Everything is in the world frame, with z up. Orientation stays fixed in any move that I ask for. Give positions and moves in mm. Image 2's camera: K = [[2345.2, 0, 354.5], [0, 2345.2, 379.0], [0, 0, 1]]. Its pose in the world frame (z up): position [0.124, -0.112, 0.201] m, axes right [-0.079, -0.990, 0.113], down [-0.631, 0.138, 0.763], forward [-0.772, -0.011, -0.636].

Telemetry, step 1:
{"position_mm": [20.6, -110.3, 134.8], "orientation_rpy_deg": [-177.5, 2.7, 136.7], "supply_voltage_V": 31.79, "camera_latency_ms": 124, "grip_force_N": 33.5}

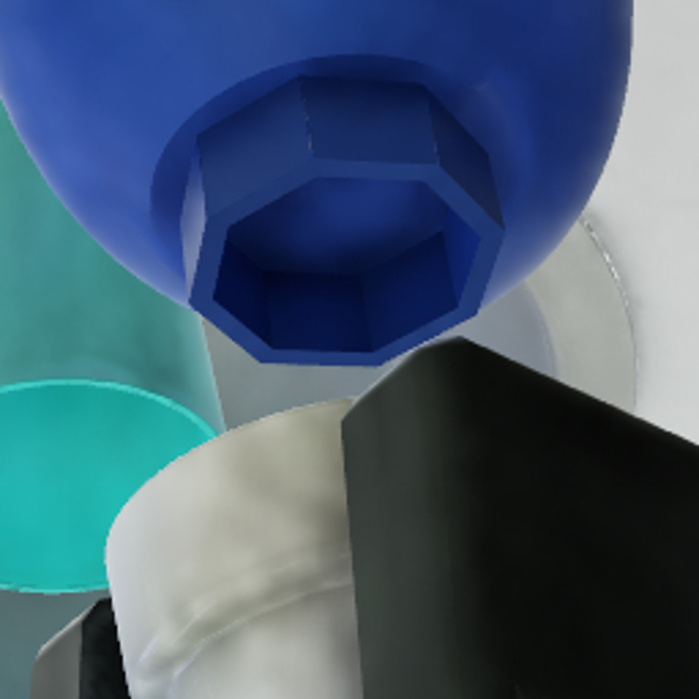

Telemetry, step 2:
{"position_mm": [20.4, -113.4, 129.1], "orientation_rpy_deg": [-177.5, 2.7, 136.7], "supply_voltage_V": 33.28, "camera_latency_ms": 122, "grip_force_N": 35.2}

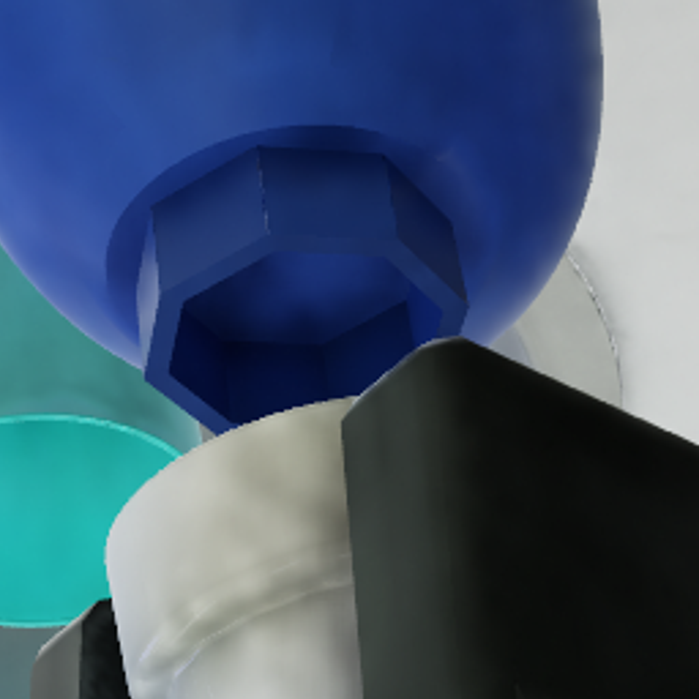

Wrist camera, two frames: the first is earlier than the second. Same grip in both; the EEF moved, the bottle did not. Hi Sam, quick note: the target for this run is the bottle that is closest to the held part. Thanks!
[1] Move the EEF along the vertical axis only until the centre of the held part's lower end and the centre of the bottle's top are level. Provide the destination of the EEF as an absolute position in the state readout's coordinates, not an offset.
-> [20.4, -113.4, 113.7]
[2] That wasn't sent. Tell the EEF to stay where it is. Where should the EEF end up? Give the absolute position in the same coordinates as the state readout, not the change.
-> [20.4, -113.4, 129.1]
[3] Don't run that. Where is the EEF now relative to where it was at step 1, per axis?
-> [-0.2, -3.1, -5.7]
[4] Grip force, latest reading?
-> 35.2 N
